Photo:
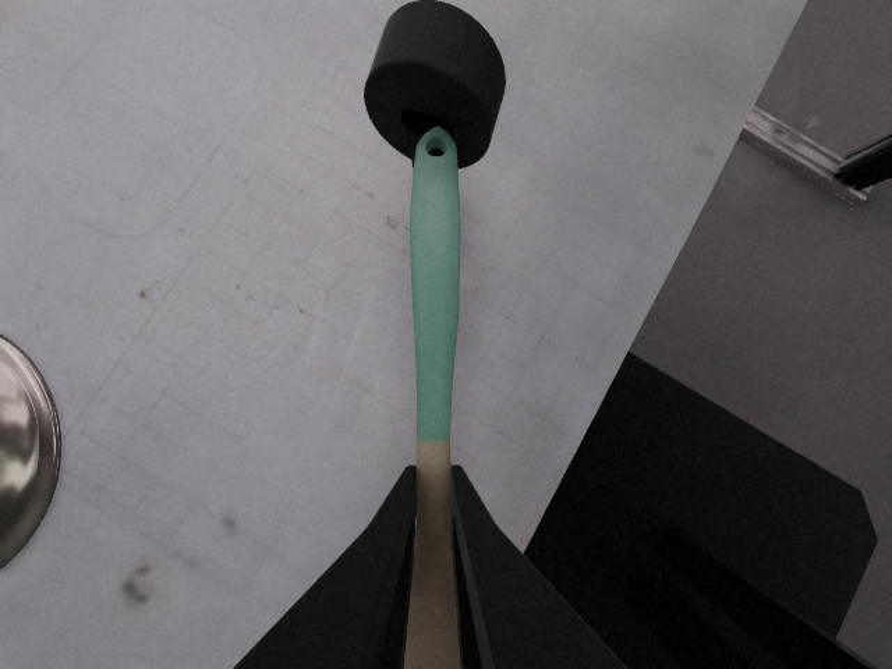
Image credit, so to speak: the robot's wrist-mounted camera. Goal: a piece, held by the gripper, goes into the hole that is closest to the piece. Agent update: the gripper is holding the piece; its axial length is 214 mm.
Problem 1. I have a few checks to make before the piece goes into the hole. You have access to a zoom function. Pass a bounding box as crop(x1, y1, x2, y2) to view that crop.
crop(310, 60, 560, 310)
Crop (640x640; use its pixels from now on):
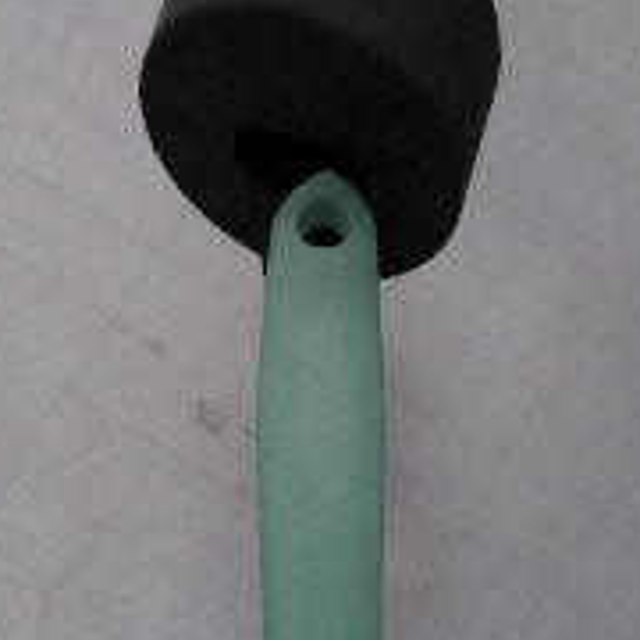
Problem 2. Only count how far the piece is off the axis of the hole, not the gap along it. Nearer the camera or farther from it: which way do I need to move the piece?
Farther from it.
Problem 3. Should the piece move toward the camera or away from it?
away
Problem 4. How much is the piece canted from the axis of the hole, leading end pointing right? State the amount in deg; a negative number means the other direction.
-15.3
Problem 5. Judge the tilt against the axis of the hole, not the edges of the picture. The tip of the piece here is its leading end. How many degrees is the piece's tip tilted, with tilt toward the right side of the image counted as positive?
-15.3°
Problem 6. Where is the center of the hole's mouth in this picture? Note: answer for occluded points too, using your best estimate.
(301, 171)
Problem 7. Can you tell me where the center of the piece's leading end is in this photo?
(326, 184)
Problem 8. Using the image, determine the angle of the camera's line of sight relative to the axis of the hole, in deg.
53.3
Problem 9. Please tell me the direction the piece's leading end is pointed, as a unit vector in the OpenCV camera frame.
[0.00, -1.00, 0.08]
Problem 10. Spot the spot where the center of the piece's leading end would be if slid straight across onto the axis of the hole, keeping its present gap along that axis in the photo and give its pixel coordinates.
(298, 180)
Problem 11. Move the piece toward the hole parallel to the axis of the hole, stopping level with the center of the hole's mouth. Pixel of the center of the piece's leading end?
(329, 175)
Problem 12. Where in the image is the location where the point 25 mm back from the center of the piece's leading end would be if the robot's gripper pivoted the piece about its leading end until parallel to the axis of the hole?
(277, 347)
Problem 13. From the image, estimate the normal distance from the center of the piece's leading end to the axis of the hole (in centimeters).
0.41
